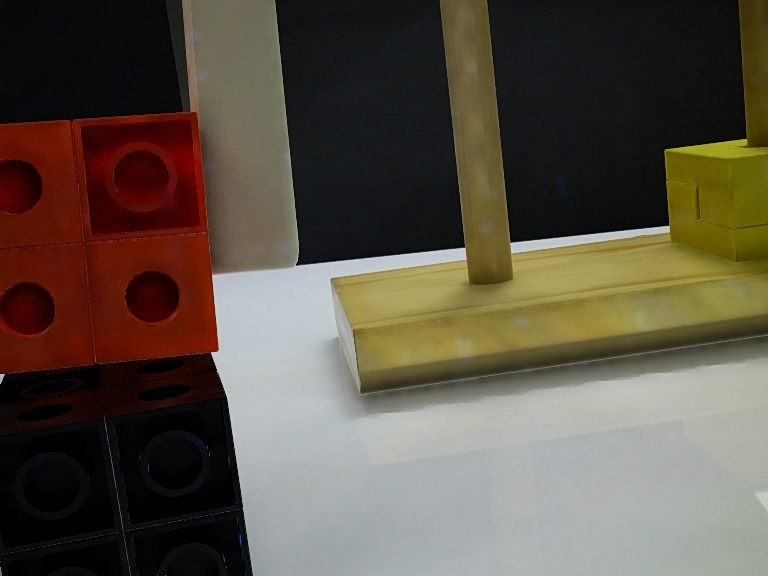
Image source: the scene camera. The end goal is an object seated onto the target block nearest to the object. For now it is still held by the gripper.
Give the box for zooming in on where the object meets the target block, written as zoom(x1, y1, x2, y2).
zoom(0, 100, 450, 550)
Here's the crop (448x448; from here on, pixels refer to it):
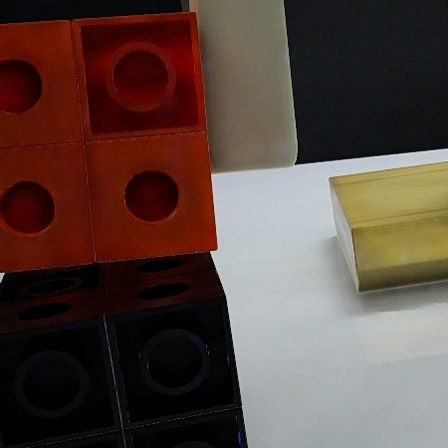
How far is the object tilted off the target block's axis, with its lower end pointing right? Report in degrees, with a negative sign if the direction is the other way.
-4
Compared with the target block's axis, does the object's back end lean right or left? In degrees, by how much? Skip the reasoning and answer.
Right, 4 degrees
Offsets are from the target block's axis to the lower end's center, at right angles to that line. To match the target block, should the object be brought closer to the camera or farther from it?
Closer
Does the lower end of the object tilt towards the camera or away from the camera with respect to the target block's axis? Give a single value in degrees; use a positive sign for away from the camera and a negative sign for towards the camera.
-5
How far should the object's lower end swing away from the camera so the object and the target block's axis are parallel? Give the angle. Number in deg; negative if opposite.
5
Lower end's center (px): [103, 243]
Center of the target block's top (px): [105, 274]
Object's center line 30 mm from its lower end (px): [86, 77]
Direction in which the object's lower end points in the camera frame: [0.08, 0.99, 0.08]
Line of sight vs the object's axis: 84 degrees
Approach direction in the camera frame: [0.12, 0.98, 0.19]
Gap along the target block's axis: 5.1 mm
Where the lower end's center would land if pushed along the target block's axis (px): [107, 270]
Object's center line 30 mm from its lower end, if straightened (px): [76, 79]
